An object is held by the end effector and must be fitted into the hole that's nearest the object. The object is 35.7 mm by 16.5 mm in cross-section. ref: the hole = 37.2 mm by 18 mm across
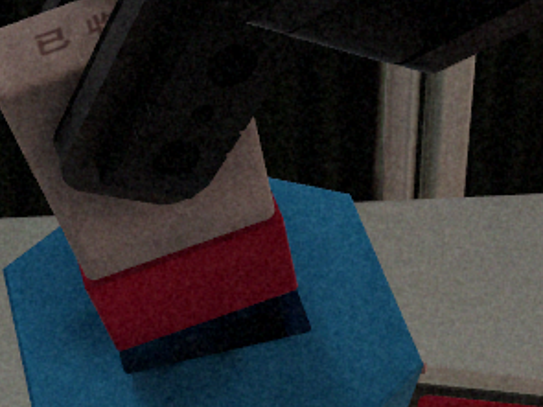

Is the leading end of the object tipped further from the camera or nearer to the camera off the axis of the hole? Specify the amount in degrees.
1° nearer
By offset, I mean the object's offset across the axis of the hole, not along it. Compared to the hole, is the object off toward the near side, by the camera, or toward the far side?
Toward the far side, 1.6 mm.
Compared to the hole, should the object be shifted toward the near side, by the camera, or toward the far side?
Toward the near side, 1.6 mm.
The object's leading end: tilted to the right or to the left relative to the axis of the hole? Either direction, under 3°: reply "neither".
right
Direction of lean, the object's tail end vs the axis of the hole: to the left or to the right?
left
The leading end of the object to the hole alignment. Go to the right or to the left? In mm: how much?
2.1 mm right
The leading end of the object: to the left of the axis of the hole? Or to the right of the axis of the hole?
left
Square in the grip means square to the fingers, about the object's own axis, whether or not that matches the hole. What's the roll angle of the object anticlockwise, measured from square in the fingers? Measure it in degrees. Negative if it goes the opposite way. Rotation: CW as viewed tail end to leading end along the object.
1
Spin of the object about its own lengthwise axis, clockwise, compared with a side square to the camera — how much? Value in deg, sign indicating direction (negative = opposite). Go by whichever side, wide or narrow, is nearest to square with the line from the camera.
1
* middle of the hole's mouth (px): (207,314)
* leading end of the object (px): (196,287)
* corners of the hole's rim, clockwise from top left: (104,297), (284,257), (312,331), (124,374)
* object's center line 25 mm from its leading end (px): (166,204)
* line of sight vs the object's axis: 37°
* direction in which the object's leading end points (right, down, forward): [0.21, 0.52, 0.83]
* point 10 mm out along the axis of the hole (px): (207,285)
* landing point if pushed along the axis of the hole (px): (196,307)
